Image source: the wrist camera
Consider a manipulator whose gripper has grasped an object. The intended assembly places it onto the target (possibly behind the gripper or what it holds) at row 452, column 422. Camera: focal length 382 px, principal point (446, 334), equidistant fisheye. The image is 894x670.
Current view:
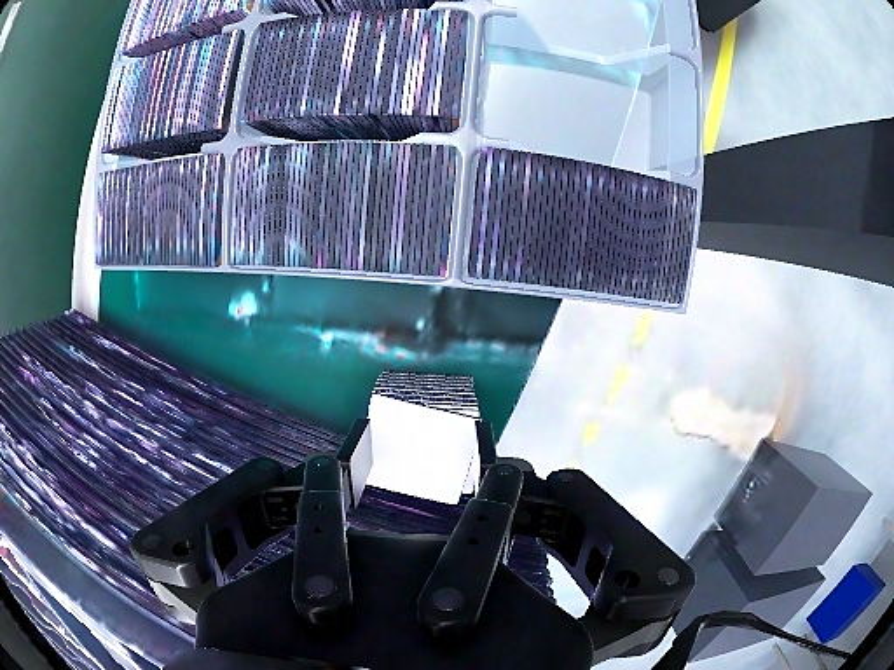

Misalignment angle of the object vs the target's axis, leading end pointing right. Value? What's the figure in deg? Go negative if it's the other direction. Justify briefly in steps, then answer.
Leading end at (417, 451)
10 mm back along its center line: (415, 462)
If it were straight, that would be at (414, 464)
The difference has a component of 0.1 px right
At about 2.42 px/mm, that's 0.1 / 2.42 = 0.0 mm
Its tail end leans asin(0.0 / 10) = 0° that way
Answer: 0

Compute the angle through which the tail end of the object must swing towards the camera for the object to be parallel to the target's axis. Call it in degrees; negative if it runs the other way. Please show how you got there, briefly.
If it were straight, the object would be seen about 34° from end-on
It's seen about 29° from end-on
Its tail end leans 34 - 29 = 5° closer to the camera, so its leading end points farther from the camera
Answer: -5

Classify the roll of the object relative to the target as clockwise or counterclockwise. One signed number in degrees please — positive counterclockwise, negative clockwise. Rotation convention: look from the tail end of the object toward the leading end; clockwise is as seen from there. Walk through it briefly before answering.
Across its leading end, its midline runs from (364, 437) to (470, 463)
Matched to the target, that would run from (363, 447) to (472, 453)
So it's rolled about 12° clockwise
Answer: -12

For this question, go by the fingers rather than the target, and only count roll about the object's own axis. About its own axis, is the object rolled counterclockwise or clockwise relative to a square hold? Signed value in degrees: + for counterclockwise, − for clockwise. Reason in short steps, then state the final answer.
Across its leading end, its midline runs from (364, 437) to (470, 463)
Square in the fingers, that would run from (363, 448) to (472, 452)
So it's rolled about 13° clockwise
Answer: -13

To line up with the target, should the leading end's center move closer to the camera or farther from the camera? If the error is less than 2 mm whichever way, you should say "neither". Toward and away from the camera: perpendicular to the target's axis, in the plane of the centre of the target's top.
Farther

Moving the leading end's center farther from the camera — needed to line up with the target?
Yes

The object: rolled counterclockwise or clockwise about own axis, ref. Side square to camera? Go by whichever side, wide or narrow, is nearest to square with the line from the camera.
Clockwise

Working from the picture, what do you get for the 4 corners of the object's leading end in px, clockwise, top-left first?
(373, 391), (484, 418), (457, 502), (357, 478)

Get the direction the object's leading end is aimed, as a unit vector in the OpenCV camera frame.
[0.02, -0.19, 0.98]

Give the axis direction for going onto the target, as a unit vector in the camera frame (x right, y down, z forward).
[0.04, -0.27, 0.96]

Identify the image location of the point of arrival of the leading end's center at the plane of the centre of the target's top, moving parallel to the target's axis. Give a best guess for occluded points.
(418, 446)
